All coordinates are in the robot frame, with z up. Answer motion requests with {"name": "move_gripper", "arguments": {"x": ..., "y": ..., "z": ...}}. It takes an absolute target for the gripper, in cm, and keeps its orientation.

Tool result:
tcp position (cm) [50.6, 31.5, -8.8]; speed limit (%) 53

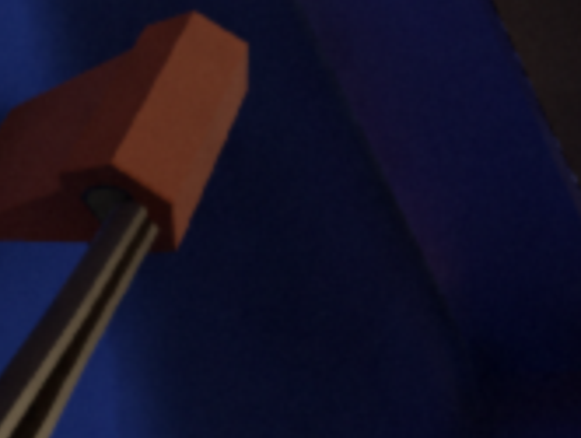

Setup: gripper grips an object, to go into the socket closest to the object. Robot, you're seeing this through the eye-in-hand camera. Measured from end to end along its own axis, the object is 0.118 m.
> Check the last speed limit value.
53%
